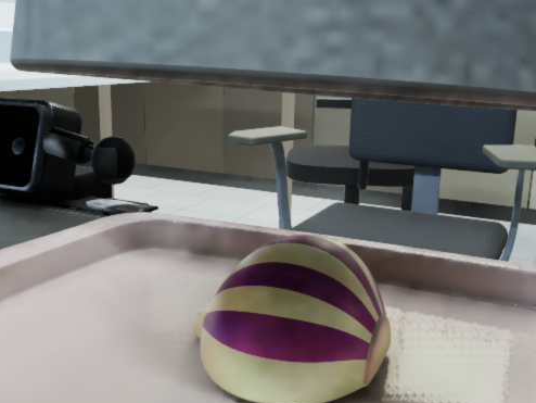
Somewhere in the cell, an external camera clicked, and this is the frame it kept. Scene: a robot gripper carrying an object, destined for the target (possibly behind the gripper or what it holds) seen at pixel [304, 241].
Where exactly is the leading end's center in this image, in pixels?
x=302, y=94
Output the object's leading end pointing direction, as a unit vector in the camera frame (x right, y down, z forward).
[-0.07, 0.98, 0.17]
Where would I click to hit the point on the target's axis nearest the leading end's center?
x=309, y=95
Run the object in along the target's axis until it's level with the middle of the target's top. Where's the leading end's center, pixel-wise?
x=297, y=240
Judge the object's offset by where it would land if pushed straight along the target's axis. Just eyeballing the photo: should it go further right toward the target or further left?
It should go further right.
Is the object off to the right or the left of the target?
It's off to the left.
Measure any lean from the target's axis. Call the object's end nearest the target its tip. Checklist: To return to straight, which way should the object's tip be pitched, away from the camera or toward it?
The tip should be pitched 4° away from the camera.
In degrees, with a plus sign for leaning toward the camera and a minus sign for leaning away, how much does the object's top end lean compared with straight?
-4°
